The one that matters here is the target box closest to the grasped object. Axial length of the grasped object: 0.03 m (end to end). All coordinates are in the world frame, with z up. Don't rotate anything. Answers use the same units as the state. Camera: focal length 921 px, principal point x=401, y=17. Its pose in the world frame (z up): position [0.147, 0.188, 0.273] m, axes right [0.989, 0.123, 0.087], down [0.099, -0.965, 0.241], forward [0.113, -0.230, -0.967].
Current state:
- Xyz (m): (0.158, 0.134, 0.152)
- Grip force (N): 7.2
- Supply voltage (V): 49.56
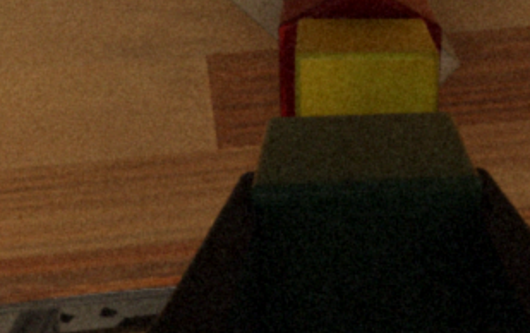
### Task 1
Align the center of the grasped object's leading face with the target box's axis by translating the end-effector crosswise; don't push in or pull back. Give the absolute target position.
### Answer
(0.161, 0.133, 0.152)
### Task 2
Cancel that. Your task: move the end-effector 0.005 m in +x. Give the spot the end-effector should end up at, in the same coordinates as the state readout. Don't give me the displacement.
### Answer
(0.163, 0.134, 0.152)
